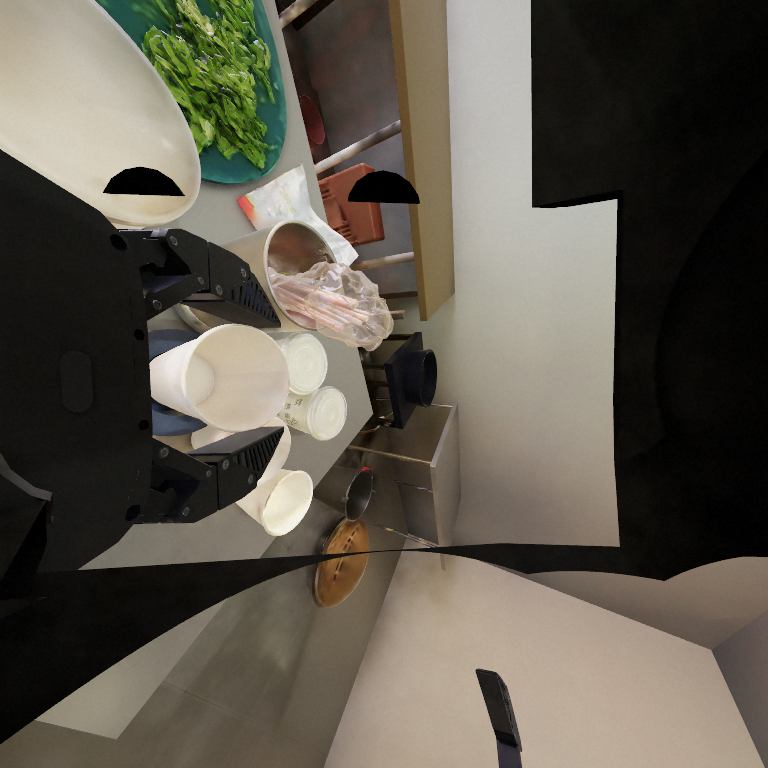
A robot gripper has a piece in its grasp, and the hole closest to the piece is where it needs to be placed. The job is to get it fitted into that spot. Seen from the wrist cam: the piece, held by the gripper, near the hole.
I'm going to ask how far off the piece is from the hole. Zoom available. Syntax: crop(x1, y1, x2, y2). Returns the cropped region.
crop(90, 280, 270, 460)
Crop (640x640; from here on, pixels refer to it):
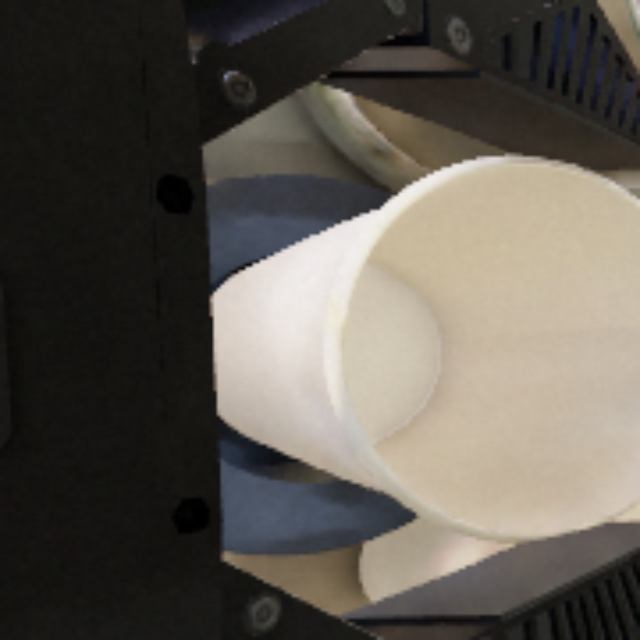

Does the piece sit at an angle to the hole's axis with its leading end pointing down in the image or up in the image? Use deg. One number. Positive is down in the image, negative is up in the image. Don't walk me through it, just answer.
4

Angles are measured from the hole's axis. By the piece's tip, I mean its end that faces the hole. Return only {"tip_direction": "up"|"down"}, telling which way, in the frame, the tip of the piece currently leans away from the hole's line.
{"tip_direction": "down"}

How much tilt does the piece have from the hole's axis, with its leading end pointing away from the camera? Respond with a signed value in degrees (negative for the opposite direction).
1

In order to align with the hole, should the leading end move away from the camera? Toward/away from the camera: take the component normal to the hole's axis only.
Yes

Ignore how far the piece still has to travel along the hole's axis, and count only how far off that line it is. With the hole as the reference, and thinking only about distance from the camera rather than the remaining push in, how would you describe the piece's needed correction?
Further from the camera
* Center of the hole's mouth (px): (328, 367)
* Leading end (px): (324, 353)
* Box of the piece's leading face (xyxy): [189, 253, 432, 452]
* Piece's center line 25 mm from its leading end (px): (373, 352)
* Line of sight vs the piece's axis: 22 degrees
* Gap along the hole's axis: 8.2 mm
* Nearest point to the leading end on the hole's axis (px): (343, 369)
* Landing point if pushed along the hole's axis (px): (308, 351)
